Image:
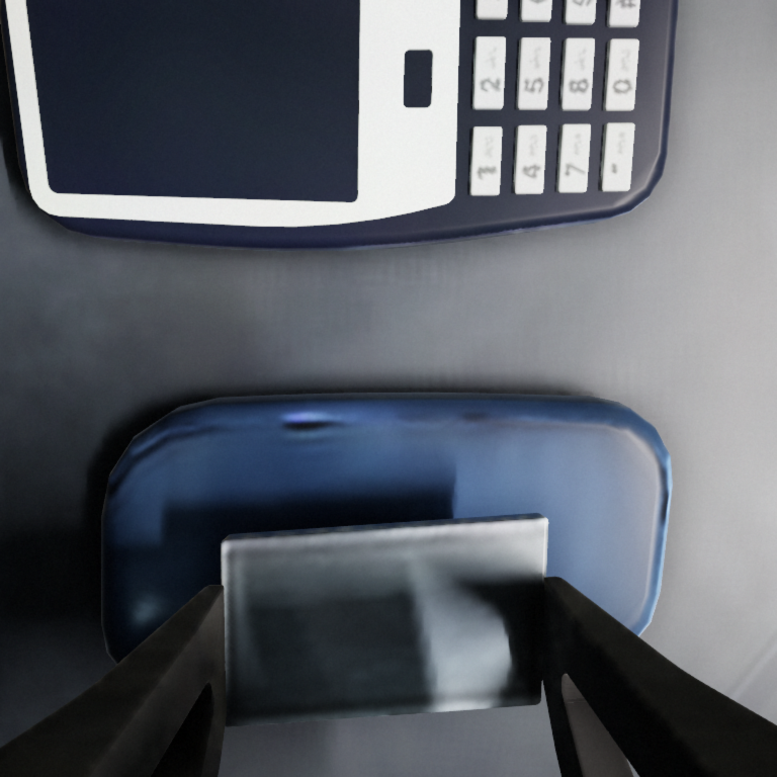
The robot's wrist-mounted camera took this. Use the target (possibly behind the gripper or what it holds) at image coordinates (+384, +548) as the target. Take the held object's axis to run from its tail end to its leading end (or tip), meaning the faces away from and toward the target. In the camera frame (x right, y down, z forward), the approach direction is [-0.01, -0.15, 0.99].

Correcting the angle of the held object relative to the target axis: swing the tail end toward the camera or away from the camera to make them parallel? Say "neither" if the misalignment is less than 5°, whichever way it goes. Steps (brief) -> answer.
Leading end at (386, 611)
10 mm back along its center line: (388, 632)
If it were straight, that would be at (387, 643)
The difference has a component of 10.5 px toward the camera
At about 6.17 px/mm, that's 10.5 / 6.17 = 1.7 mm
Its tail end leans asin(1.7 / 10) = 10° that way, so its leading end points away from the camera
Final answer: away
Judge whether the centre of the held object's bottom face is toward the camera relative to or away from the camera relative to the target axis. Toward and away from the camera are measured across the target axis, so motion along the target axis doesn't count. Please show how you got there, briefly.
Leading end at (386, 611), target at (384, 548)
Gap along the axis ≈ 20.1 mm
Pushed straight on, it lands at (385, 562)
Its miss has a component of 14.1 px away from the camera
Scale that way ≈ 4.9 px/mm
Offset = 14.1 / 4.9 = 2.9 mm
Final answer: away
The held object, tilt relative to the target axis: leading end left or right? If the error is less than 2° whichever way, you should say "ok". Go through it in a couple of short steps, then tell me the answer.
Leading end at (386, 611)
10 mm back along its center line: (388, 632)
If it were straight, that would be at (387, 643)
The difference has a component of 1.2 px right
At about 6.61 px/mm, that's 1.2 / 6.61 = 0.2 mm
Its tail end leans asin(0.2 / 10) = 1° that way, so its leading end points left
Final answer: ok
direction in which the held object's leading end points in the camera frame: [-0.03, 0.02, 1.00]
